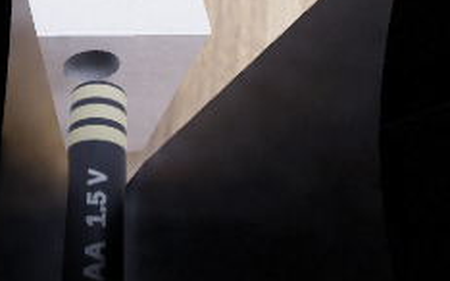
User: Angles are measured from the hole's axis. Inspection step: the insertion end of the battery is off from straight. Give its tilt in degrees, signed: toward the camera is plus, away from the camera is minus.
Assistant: -7°

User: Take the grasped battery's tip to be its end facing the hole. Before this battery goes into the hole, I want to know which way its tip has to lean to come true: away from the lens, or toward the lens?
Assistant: Toward the lens

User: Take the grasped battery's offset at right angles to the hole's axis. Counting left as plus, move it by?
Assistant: 0.8 mm

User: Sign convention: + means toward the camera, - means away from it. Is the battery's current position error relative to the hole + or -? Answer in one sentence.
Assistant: The error is +.

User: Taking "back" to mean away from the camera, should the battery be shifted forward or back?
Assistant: back

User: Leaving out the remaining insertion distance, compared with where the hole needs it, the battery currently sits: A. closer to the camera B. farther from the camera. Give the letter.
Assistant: A

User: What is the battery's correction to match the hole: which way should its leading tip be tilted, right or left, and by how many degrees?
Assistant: Left, 8 degrees
